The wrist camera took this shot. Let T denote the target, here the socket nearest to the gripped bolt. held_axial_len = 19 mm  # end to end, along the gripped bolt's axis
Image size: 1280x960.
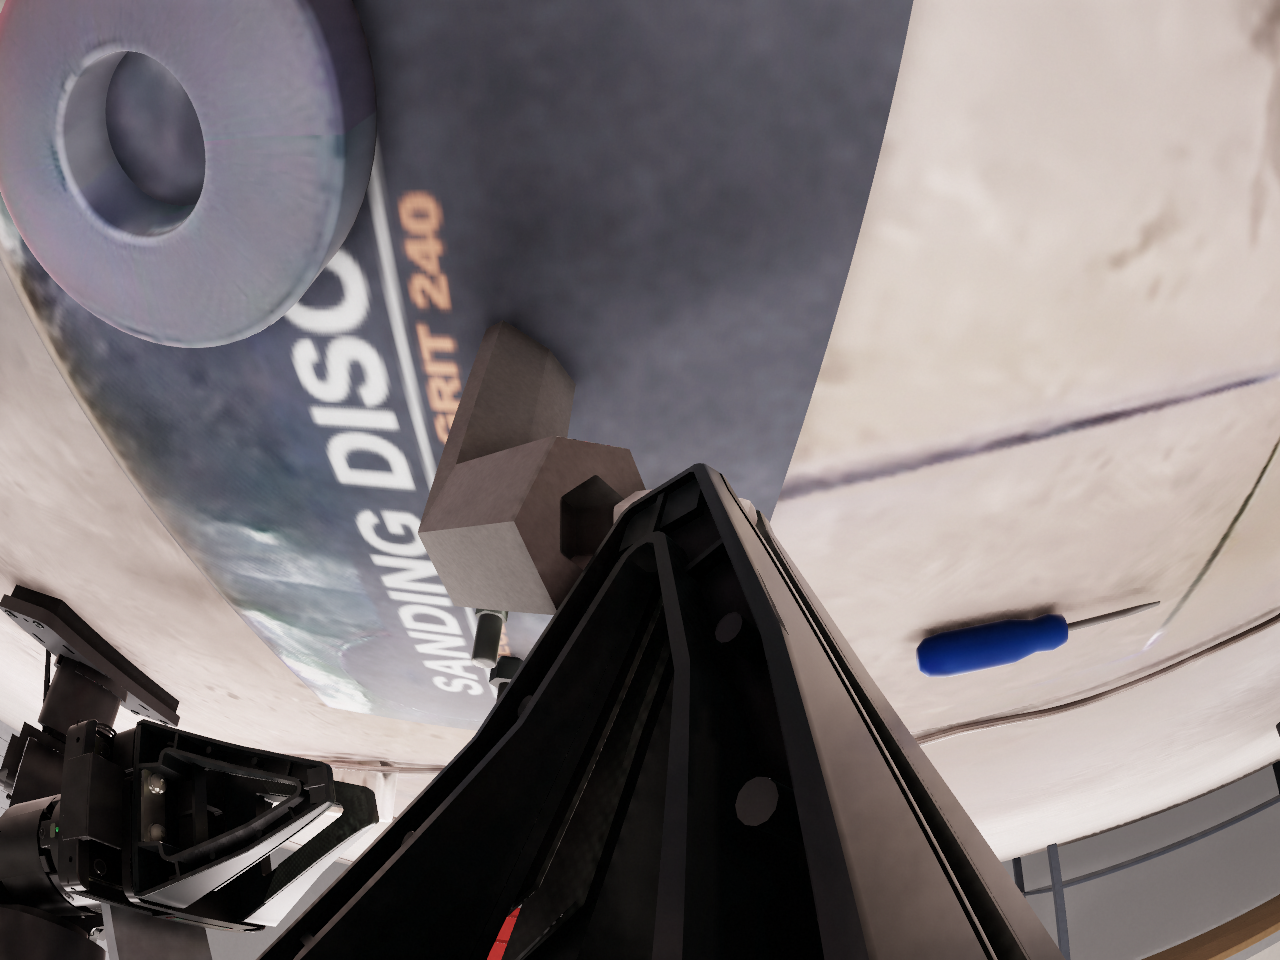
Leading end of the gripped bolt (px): (633, 526)
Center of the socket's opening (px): (595, 526)
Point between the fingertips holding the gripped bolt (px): (697, 520)
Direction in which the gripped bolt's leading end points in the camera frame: [-0.70, 0.10, 0.71]
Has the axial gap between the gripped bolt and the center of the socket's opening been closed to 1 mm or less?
Yes
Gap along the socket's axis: 0.3 mm
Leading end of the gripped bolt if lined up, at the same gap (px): (597, 526)
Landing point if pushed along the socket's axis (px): (631, 526)
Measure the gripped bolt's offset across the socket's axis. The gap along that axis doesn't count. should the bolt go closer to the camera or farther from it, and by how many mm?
closer to the camera, 6.6 mm
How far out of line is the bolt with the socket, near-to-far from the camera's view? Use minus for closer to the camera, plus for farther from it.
+6.6 mm
